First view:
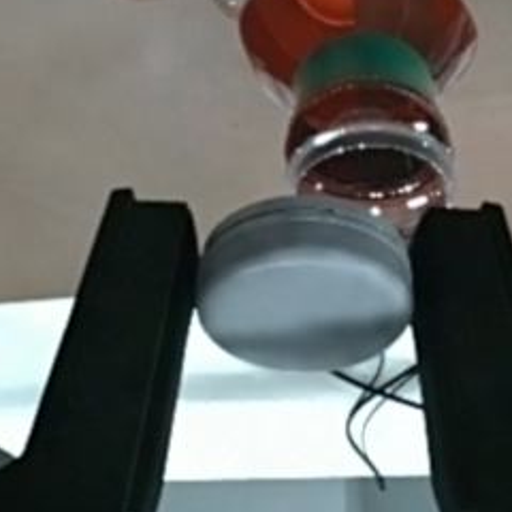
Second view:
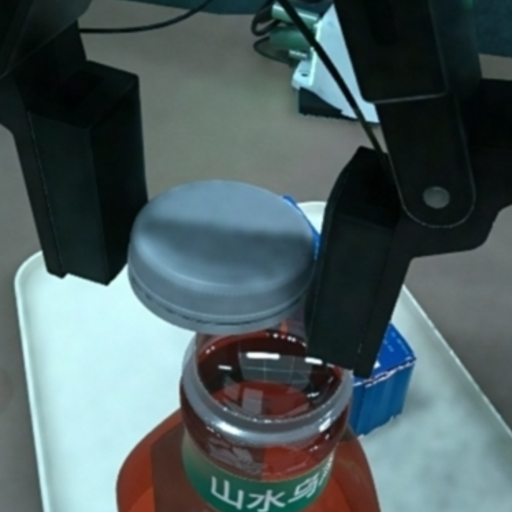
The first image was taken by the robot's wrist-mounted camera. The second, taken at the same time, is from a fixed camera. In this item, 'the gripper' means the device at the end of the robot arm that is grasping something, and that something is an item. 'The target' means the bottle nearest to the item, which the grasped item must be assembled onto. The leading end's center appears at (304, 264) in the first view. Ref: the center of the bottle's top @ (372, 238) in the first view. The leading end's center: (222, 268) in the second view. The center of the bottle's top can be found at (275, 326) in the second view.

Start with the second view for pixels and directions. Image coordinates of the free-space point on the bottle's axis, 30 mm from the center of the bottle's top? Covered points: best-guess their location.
(289, 226)

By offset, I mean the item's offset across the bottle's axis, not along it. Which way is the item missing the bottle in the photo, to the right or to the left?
It's missing it to the left.

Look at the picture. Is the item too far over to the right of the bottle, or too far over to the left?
left

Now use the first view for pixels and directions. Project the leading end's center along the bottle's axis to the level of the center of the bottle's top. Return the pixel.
(306, 223)

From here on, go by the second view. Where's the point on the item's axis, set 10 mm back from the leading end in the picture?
(227, 234)

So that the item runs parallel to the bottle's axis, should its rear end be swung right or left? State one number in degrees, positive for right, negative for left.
-3.0

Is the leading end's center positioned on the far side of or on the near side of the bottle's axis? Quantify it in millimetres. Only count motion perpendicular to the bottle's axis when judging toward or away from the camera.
far side, 7.7 mm

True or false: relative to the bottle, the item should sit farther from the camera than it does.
False

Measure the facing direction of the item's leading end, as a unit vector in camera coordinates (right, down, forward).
[-0.22, 0.81, 0.54]

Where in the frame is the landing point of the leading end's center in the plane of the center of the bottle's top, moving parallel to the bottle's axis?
(220, 297)

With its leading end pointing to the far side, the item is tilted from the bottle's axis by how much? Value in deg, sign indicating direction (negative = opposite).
-2.5

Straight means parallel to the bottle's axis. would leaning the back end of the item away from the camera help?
no

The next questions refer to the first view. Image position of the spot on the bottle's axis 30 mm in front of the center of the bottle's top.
(384, 393)

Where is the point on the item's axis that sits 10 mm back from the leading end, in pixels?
(304, 313)

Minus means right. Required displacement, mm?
-14.1 mm

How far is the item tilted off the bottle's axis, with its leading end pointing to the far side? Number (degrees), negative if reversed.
3.0
